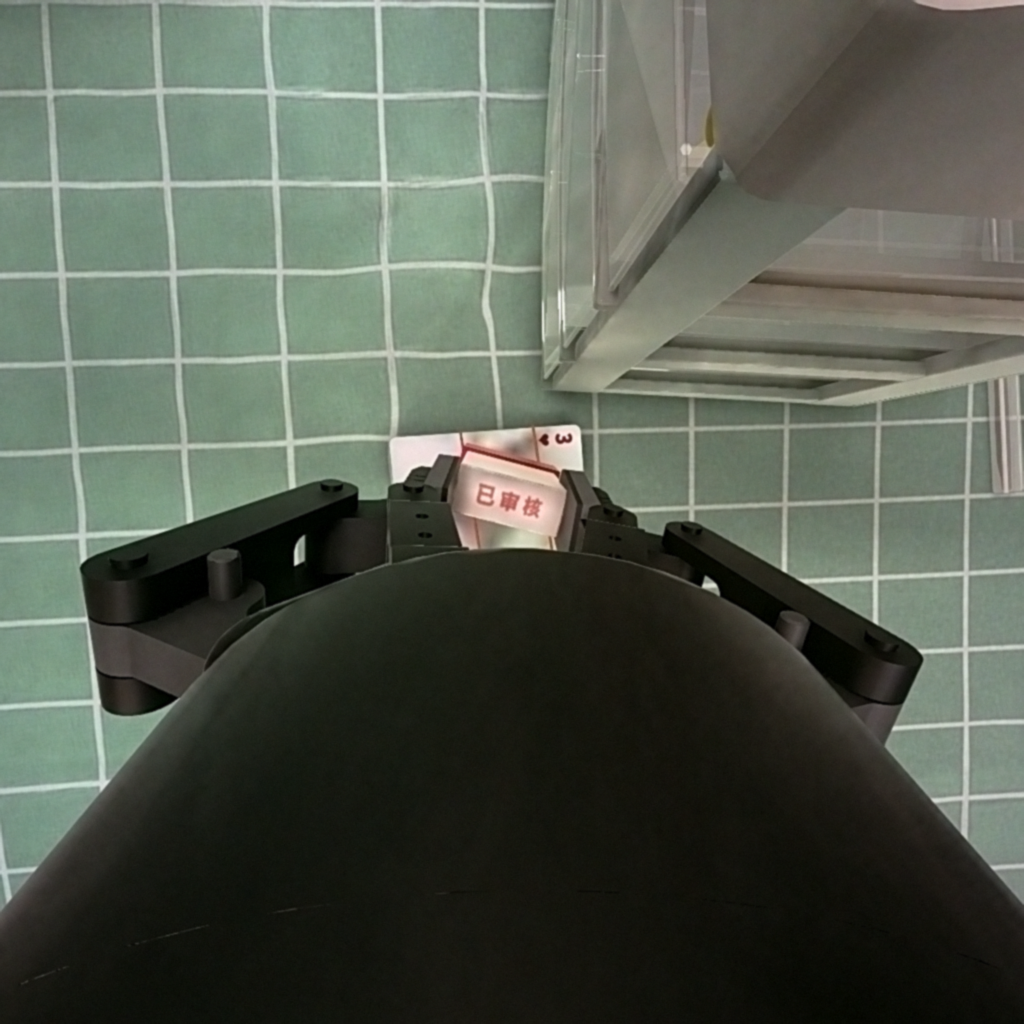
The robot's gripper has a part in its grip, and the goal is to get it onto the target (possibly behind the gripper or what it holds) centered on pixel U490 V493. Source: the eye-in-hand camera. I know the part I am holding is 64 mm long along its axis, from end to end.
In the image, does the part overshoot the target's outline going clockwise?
Yes.
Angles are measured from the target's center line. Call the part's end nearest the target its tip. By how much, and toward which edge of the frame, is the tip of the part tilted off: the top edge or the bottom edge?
7.3° toward the top edge
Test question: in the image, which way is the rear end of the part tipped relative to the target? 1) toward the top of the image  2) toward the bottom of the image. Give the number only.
2
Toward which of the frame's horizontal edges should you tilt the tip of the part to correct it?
Toward the bottom edge
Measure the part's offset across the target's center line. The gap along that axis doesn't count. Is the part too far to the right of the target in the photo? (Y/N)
Y
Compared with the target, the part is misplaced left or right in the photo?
Right
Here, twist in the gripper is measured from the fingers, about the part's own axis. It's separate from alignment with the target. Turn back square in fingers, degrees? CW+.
-7.9°
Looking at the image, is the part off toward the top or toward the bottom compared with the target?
It's off toward the top of the image.
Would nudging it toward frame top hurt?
Yes
